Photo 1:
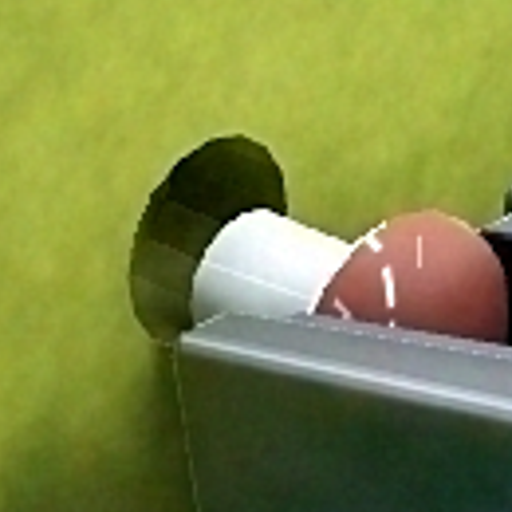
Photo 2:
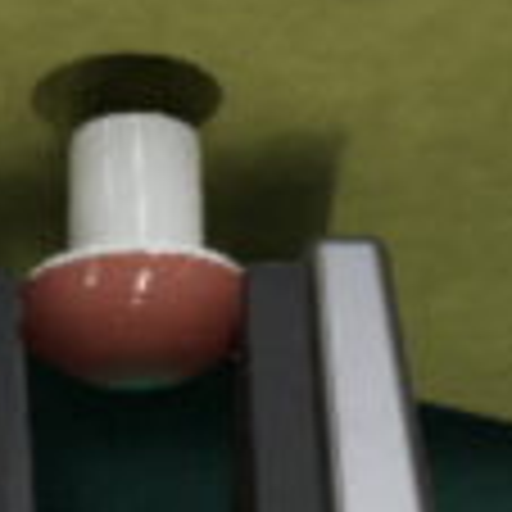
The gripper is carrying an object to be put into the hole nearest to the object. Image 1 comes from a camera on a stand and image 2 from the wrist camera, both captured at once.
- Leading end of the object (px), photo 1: (243, 281)
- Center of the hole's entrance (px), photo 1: (208, 242)
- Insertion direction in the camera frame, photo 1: [-0.63, -0.34, 0.70]
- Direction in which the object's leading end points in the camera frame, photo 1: [-0.63, -0.33, 0.70]
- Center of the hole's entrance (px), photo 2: (126, 99)
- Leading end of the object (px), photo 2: (135, 143)
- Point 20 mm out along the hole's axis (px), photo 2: (129, 472)
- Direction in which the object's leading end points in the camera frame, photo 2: [-0.06, -0.83, 0.56]
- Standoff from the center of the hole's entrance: 1.8 mm
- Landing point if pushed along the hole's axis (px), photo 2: (134, 112)
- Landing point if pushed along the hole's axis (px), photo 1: (214, 269)
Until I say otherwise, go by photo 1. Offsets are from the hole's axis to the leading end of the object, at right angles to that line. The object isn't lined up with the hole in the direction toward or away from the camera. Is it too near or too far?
Too far
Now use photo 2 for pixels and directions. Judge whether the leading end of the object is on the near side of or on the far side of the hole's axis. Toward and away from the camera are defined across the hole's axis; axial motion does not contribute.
Far side
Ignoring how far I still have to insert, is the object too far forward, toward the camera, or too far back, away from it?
It's too far back.
